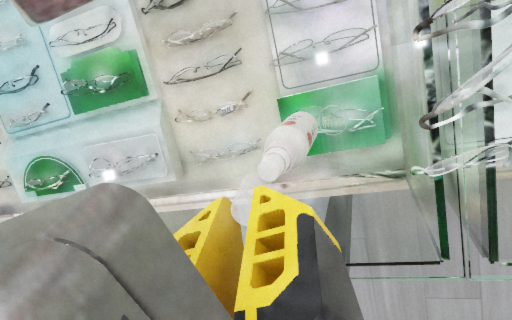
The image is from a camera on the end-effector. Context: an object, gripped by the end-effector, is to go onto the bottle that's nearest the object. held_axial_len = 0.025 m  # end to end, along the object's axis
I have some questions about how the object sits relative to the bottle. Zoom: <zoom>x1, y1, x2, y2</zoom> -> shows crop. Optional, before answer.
<zoom>200, 130, 300, 230</zoom>
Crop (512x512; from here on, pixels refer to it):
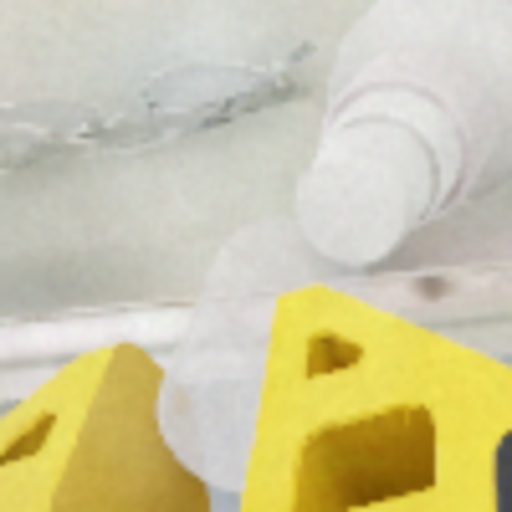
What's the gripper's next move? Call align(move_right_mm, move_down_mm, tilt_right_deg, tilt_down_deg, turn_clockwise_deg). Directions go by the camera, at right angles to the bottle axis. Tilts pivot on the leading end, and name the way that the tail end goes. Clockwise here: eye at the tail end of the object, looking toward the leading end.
align(4.1, -5.9, -6, -7, 0)
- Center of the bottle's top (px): x=349, y=212
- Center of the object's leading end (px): x=290, y=288
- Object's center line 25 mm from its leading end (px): x=240, y=428
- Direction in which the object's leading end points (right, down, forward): [0.18, -0.42, 0.89]
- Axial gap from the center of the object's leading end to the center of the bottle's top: 8 mm
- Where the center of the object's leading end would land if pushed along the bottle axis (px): x=311, y=260
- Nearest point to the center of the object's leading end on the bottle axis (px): x=329, y=238
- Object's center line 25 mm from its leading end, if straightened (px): x=209, y=393
